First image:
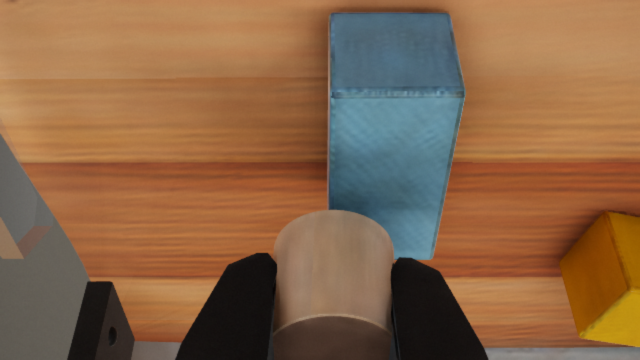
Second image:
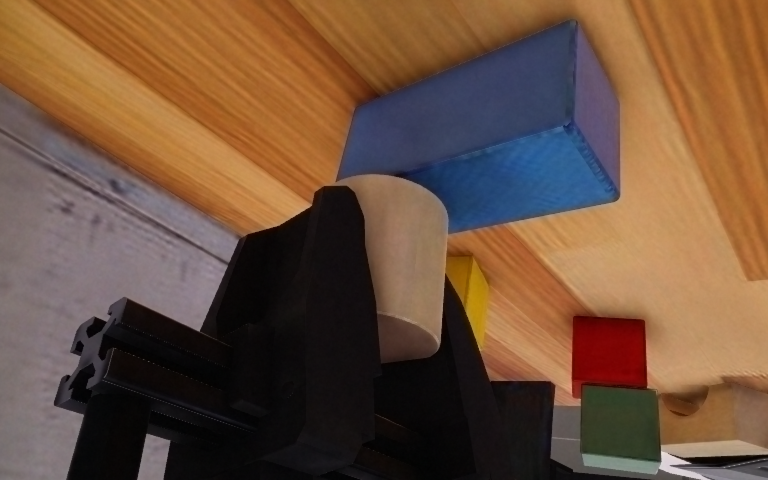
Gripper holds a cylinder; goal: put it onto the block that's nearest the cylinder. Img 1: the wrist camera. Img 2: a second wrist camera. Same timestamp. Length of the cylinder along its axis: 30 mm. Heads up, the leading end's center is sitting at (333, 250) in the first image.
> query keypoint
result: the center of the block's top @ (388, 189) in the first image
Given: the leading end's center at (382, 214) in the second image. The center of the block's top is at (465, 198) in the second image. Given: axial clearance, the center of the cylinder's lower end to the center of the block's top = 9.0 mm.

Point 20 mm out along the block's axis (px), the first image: (394, 257)
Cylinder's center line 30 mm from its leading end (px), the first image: (332, 356)
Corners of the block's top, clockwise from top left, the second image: (329, 194), (570, 123), (622, 203), (397, 247)
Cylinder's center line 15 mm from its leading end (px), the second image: (374, 273)
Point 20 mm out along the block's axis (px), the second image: (455, 277)
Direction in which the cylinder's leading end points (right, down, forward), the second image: [0.12, -0.84, 0.53]
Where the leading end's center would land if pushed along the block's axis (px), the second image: (389, 180)
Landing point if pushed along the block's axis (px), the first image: (333, 221)
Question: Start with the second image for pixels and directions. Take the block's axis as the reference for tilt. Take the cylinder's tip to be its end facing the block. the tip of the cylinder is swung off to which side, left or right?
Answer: left
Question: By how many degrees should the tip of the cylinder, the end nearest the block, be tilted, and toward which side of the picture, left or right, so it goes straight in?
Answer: 4° to the right
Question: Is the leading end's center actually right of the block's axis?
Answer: No
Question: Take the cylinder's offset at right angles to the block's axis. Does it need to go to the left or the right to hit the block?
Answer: right
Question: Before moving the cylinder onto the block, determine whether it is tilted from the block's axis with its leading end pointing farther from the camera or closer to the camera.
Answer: Farther
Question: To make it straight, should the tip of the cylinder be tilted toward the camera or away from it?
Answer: The tip should be tilted 5° toward the camera.
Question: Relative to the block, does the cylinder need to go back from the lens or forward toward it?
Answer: Back from the lens, 2.3 mm.
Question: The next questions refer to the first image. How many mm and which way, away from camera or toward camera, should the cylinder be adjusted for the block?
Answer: 11.4 mm toward the camera.
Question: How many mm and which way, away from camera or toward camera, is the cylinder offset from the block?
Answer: 11.4 mm away from the camera.
